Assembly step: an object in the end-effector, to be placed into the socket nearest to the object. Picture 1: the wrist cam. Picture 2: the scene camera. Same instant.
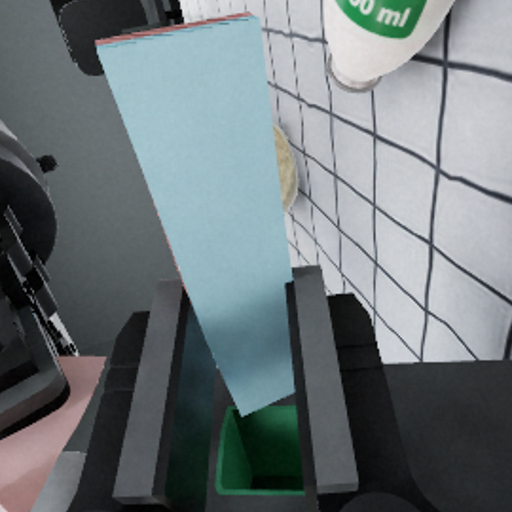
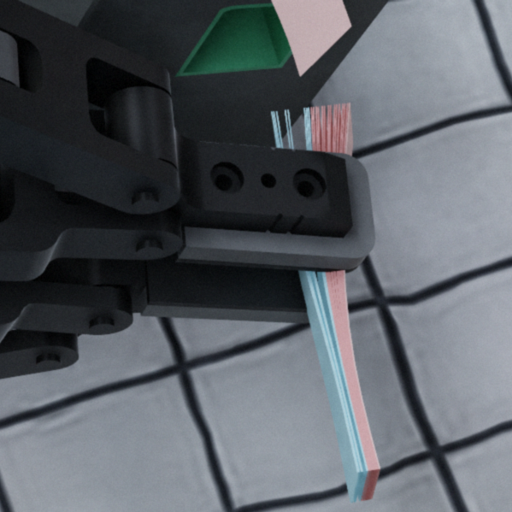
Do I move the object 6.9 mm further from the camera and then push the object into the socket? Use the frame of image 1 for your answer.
No. That move goes the wrong way. Swing the object's rear end 9 deg further from the camera, pivoting on its leading end. Twist it 26 deg clockwise, as seen from its rear end. Shift the object 6.9 mm nearer to the camera. Then slide it straight in.
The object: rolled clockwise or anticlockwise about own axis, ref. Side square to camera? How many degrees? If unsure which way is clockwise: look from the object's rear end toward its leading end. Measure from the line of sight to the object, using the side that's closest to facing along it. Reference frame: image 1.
anticlockwise, 11 deg
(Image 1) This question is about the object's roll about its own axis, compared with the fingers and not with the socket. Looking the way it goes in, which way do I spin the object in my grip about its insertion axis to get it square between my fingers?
Clockwise
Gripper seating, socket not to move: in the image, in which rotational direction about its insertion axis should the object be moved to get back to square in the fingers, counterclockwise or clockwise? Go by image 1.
Clockwise
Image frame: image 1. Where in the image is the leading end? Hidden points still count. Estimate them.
(261, 373)
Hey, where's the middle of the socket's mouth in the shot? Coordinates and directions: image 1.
(270, 446)
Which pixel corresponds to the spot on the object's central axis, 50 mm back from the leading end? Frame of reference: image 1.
(224, 212)
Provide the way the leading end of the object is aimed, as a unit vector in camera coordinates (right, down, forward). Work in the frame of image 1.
[0.11, 0.67, 0.73]
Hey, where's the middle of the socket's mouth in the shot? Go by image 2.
(252, 38)
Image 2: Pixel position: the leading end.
(312, 125)
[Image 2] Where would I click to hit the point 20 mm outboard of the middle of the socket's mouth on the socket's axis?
(280, 127)
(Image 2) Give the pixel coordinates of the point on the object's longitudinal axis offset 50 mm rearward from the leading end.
(344, 361)
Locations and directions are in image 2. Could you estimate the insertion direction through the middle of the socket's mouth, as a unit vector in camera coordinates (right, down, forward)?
[-0.27, -0.89, 0.37]
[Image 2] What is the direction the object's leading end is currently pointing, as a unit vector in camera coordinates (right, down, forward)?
[-0.11, -0.91, 0.41]
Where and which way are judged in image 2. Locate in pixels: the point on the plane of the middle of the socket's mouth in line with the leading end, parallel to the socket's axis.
(285, 37)
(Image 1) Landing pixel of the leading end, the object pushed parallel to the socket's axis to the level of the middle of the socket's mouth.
(272, 420)
